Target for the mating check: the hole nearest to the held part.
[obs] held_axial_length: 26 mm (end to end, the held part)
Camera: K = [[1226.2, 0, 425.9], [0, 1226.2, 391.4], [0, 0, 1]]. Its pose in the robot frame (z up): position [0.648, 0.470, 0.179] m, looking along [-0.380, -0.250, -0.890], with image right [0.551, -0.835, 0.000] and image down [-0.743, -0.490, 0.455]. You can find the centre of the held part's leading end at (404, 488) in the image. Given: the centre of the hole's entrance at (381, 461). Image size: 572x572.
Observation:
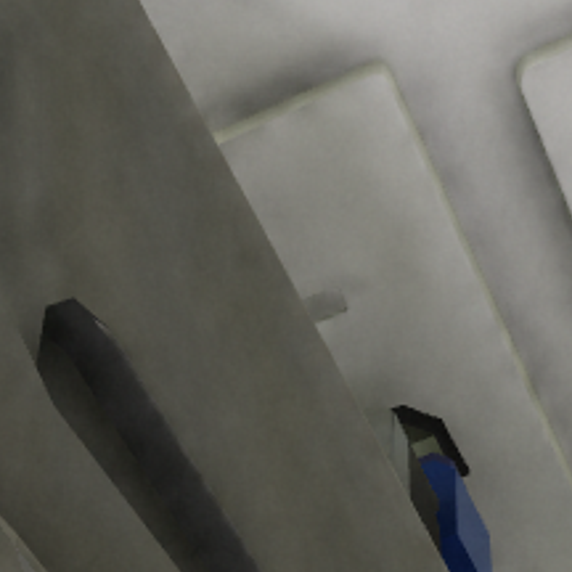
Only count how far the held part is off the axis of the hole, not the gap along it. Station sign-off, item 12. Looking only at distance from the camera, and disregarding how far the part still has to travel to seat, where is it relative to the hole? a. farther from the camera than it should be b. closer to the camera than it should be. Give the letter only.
b
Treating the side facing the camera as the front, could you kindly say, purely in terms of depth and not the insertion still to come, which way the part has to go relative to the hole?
Toward the back
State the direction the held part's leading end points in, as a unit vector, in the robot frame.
[0.01, 0.00, -1.00]
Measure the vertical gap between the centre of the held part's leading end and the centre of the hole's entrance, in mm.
10.6
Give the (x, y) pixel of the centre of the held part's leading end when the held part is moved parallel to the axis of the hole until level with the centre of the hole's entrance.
(405, 452)
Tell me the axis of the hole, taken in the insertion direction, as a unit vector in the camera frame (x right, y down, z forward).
[0.00, -0.46, 0.89]
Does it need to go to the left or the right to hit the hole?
left
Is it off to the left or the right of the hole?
right
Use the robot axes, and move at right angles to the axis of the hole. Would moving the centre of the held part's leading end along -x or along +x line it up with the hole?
-x
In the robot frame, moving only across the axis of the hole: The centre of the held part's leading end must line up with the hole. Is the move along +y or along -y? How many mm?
2.2 mm +y
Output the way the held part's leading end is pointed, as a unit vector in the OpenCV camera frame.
[0.01, -0.46, 0.89]
